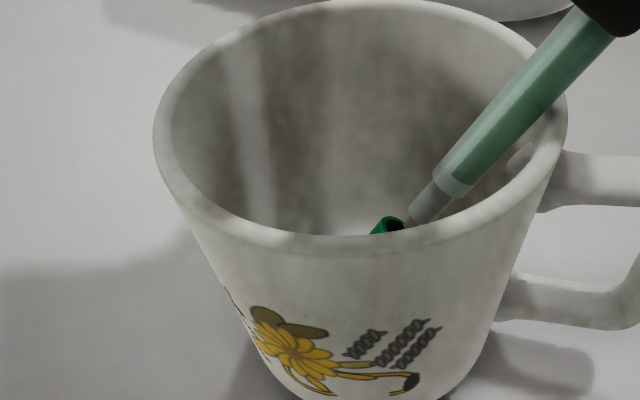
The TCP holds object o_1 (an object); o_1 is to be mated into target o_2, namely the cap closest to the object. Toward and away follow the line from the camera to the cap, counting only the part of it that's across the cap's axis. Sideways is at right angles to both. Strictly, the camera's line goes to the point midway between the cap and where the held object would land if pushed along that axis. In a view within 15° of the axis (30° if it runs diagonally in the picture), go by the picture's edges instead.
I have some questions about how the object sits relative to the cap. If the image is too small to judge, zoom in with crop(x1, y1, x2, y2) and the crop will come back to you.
crop(370, 120, 520, 270)
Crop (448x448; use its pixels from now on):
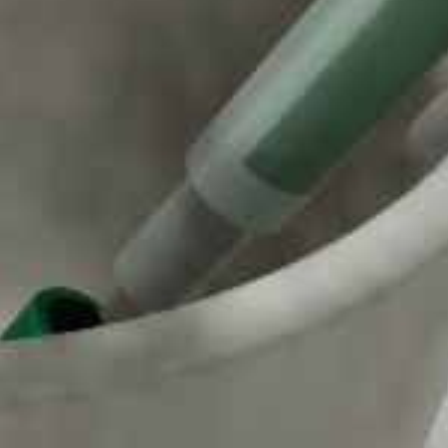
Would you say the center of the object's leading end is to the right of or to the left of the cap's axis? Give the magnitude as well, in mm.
1.8 mm right
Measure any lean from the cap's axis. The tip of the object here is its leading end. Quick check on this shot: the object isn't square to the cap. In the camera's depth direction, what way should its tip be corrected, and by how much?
Toward the camera, 2°
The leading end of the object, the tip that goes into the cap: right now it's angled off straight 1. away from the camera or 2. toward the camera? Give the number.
1
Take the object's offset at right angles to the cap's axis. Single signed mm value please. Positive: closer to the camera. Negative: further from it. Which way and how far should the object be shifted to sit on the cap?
-2.5
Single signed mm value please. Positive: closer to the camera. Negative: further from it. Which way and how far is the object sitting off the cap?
2.5
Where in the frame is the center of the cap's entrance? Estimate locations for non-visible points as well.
(80, 328)
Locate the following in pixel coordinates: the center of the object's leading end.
(96, 339)
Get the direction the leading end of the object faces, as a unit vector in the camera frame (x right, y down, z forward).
[-0.45, 0.62, 0.64]
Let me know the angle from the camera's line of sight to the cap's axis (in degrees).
54
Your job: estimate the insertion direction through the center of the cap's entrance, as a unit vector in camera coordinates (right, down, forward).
[-0.46, 0.63, 0.62]
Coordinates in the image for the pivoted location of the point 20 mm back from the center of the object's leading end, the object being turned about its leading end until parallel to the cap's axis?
(227, 193)
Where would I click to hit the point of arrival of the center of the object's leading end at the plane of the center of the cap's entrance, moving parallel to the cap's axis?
(84, 353)
